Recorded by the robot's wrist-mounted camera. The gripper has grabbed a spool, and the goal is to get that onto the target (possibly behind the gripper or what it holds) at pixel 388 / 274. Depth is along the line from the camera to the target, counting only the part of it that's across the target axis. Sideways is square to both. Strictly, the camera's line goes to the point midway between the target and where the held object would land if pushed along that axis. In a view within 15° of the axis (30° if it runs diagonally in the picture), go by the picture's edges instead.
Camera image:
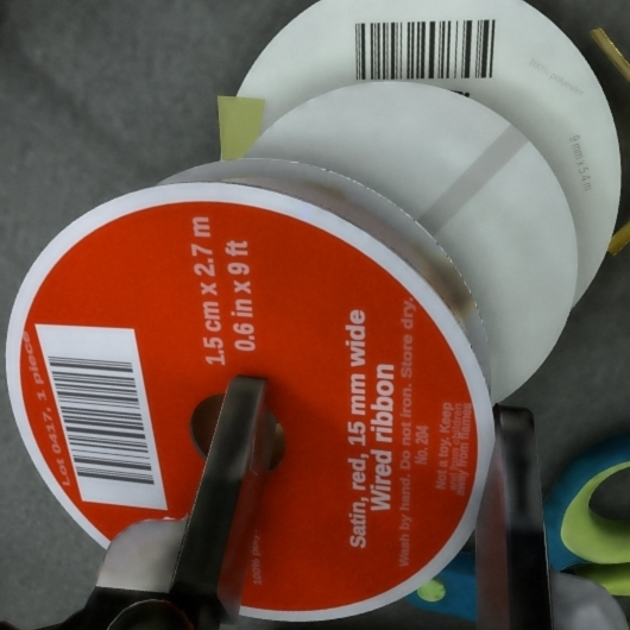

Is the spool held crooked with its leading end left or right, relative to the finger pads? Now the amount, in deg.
Right, 6 deg
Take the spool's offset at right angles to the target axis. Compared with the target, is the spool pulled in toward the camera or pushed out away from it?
Pushed out
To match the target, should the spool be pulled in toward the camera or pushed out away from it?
Pulled in
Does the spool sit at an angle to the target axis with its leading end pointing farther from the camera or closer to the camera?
Closer
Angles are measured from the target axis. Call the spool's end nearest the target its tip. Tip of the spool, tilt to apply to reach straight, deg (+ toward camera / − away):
-4°
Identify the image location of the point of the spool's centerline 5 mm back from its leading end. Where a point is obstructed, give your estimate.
[269, 384]
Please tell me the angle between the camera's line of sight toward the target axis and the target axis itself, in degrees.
18 deg
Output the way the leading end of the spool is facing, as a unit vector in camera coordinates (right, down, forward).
[0.18, -0.39, 0.91]
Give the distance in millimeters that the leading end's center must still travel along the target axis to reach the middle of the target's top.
5.7 mm
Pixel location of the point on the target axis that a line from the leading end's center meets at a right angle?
[385, 281]
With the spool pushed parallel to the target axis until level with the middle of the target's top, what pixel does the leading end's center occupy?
[282, 363]
